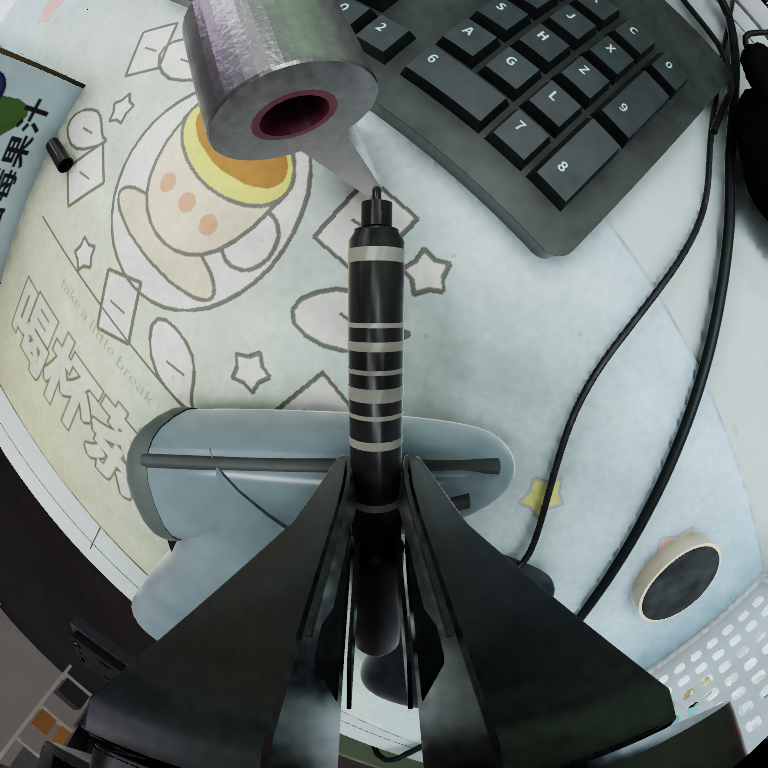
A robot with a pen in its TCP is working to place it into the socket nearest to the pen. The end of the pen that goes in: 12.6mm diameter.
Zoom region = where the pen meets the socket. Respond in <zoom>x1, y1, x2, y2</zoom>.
<zoom>130, 20, 540, 430</zoom>
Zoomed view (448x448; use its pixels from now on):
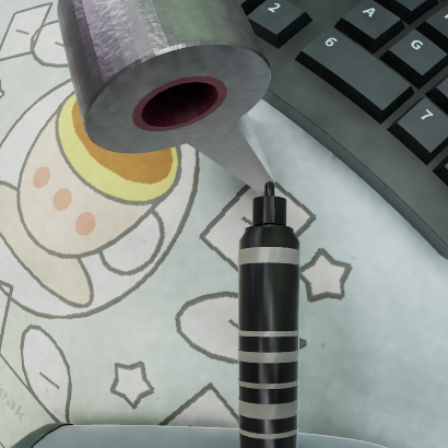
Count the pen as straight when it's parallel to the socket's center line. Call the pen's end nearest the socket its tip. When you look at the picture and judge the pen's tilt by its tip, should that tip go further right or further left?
The tip should go further left.
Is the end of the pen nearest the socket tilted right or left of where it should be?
right
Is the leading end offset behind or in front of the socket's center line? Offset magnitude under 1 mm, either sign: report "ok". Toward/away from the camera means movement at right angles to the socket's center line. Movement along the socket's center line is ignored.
behind
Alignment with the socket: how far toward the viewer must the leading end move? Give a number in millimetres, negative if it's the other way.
19.9
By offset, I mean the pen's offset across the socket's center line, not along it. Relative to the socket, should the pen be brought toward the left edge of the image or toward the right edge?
It should be brought toward the left edge.
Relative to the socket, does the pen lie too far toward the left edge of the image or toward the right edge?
It lies too far toward the right edge.
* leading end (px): [269, 181]
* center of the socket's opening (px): [180, 105]
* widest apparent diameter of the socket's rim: 80 px
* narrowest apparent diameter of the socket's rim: 38 px
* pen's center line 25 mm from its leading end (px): [268, 299]
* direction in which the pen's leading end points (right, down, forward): [0.01, -0.98, -0.21]
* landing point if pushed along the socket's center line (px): [249, 129]
